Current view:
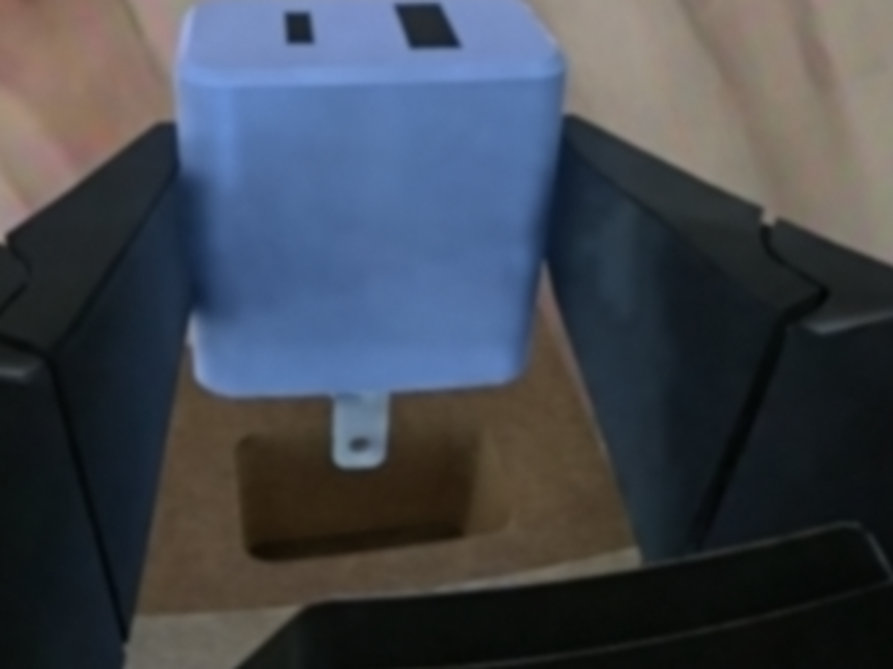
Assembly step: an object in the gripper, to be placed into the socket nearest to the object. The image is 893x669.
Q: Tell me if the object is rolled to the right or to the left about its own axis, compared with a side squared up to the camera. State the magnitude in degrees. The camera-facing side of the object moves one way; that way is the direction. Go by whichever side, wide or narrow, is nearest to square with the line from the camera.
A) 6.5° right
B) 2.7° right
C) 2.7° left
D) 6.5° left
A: A
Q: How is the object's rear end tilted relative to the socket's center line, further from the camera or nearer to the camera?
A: further
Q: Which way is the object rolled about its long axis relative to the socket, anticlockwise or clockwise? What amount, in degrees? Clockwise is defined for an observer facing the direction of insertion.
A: clockwise, 4.4°
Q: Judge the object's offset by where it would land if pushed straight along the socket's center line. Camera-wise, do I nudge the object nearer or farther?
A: farther
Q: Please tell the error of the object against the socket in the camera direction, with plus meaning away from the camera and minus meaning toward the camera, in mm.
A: -5.7 mm
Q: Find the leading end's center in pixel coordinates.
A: (354, 428)
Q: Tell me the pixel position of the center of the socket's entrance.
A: (370, 483)
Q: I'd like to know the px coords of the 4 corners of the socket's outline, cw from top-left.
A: (229, 434), (481, 405), (522, 527), (241, 565)
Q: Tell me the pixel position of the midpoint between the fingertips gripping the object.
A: (359, 175)
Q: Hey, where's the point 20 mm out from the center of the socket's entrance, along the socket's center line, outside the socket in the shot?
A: (375, 400)
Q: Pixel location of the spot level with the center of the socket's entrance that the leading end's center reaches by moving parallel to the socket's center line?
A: (350, 513)
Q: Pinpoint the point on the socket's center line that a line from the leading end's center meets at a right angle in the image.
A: (376, 396)
